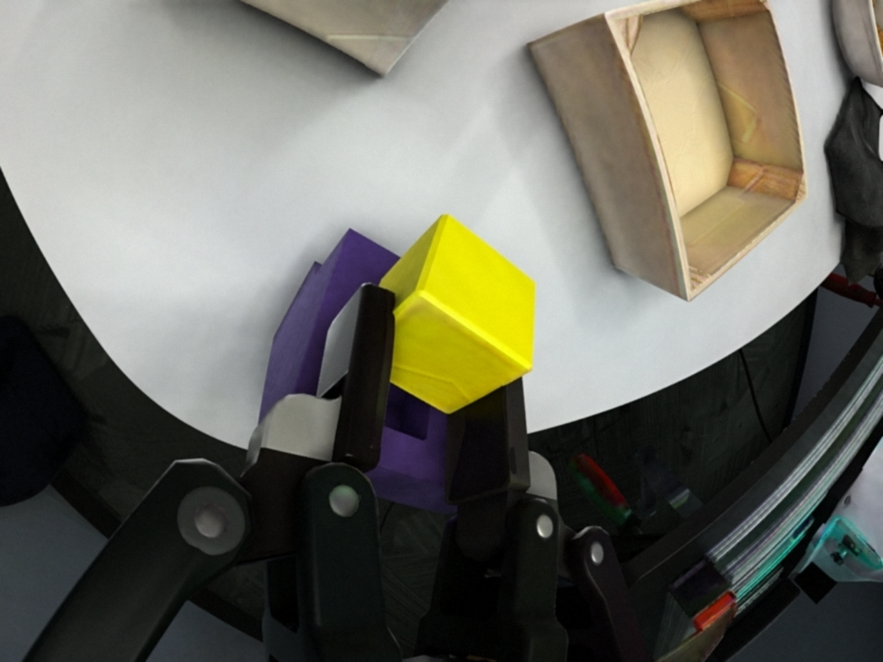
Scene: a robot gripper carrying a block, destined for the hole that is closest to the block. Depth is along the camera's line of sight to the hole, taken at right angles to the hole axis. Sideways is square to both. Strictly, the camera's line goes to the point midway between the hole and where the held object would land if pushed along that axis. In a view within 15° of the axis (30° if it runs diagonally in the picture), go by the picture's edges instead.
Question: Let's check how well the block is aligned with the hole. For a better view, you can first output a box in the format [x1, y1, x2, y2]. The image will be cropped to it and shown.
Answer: [260, 220, 540, 500]
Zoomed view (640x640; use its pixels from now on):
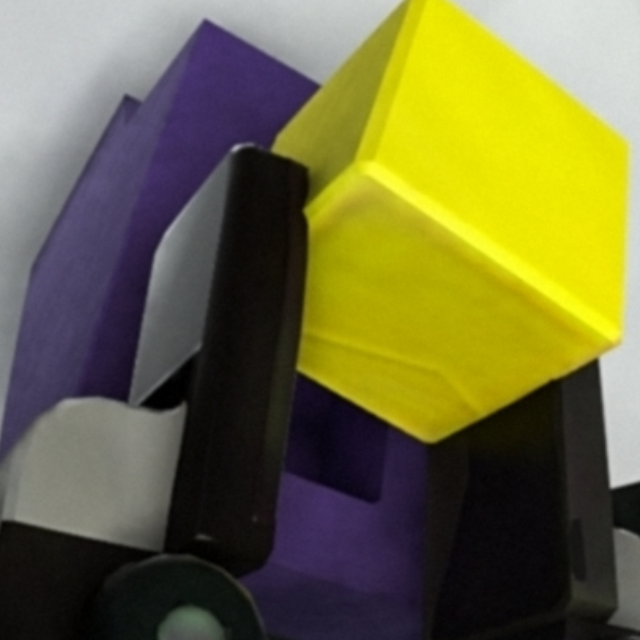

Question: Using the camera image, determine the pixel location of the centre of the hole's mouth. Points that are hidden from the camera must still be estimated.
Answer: [287, 357]

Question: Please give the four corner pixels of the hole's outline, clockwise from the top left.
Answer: [200, 210], [401, 310], [379, 506], [143, 415]

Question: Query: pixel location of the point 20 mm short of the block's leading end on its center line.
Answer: [459, 203]

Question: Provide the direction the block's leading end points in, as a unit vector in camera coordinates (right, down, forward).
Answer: [-0.60, 0.45, 0.66]

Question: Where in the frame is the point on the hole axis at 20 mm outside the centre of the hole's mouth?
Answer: [380, 289]

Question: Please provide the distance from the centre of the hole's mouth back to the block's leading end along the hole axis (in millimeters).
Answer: 14.0

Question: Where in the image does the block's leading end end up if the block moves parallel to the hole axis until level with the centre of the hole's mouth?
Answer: [286, 335]

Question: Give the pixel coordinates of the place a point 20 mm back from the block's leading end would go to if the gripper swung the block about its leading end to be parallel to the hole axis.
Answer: [460, 204]

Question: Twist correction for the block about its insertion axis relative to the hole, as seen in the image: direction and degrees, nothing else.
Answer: counterclockwise 7°

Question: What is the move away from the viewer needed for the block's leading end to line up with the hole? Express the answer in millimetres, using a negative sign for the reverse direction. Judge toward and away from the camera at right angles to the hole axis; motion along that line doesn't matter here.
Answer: -2.1

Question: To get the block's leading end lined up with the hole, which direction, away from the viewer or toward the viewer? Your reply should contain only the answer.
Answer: toward

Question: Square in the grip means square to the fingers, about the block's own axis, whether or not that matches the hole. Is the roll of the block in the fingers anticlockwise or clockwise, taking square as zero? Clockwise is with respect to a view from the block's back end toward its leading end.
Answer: clockwise

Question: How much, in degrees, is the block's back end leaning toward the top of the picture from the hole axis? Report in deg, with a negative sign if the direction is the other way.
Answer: 0

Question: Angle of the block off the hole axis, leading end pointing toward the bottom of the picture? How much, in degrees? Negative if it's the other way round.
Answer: 0

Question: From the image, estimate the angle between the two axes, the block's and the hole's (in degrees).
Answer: 0
